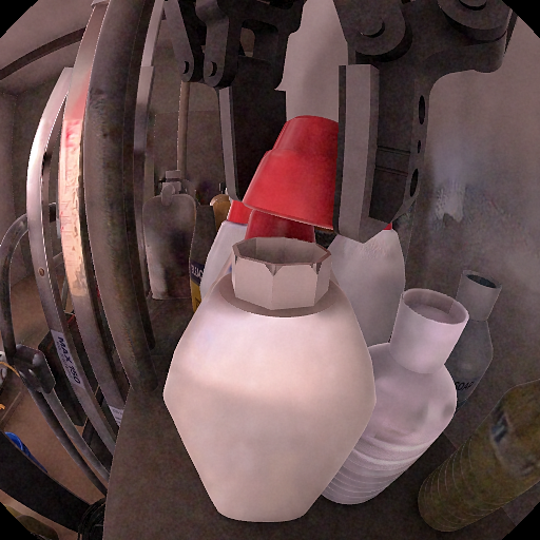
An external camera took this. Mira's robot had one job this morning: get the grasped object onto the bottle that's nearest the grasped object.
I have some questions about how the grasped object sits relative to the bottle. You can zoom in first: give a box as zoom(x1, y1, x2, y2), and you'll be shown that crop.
zoom(170, 20, 420, 270)
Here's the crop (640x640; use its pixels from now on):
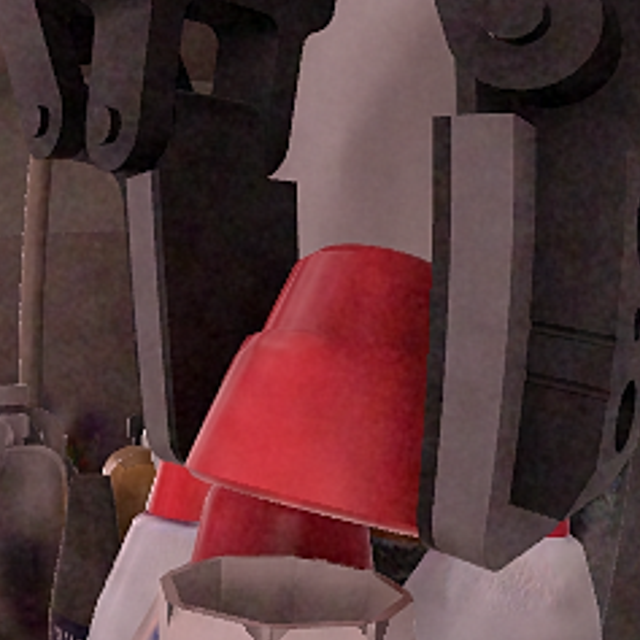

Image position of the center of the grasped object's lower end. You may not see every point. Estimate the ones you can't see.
[334, 505]

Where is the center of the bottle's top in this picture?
[284, 584]

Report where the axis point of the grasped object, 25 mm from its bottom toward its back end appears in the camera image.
[383, 297]

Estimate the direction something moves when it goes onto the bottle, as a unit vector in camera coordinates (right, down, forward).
[-0.04, 0.93, 0.37]

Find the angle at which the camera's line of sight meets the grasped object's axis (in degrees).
86°

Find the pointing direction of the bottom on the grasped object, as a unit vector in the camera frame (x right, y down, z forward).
[-0.22, 0.93, 0.30]

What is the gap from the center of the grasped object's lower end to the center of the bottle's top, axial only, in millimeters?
8.2 mm

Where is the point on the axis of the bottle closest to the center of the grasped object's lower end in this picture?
[288, 510]

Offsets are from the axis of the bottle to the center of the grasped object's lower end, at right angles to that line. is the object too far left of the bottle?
no

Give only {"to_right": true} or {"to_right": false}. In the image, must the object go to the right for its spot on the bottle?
{"to_right": false}

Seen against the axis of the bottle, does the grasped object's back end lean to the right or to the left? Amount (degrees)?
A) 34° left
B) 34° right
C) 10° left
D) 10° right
D

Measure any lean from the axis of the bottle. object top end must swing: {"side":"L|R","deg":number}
{"side":"L","deg":10}

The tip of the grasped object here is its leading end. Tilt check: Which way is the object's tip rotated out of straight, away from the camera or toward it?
The tip is rotated 5° toward the camera.

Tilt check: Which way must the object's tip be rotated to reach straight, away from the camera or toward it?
The tip must be rotated 5° away from the camera.

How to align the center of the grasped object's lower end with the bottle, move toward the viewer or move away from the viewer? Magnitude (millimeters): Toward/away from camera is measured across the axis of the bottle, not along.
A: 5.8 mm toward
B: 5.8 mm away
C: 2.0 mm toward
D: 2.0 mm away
A

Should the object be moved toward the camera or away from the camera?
toward the camera

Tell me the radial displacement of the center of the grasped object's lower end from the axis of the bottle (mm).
7.7 mm
